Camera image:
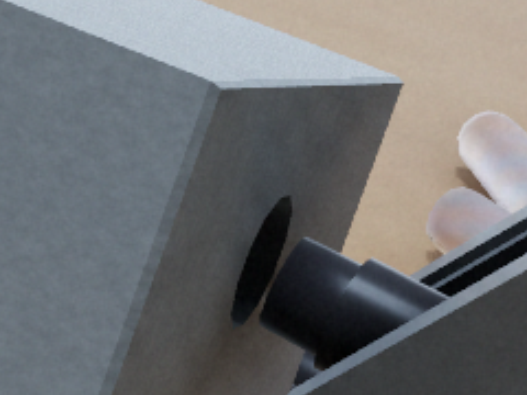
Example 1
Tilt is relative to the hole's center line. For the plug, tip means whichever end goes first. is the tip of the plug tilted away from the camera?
no
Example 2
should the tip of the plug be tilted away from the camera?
yes
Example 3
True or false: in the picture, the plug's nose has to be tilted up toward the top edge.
False
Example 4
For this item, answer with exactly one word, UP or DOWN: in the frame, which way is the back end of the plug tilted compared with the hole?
DOWN
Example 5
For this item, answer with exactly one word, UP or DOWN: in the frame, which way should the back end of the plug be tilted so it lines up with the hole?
UP
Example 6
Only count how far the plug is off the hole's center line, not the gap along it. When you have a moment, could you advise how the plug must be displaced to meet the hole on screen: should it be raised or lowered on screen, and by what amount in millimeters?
Raised, 1 mm
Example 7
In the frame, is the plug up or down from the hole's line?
It's down from the line in the frame.
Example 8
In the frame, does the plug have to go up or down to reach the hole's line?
It has to go up in the frame.
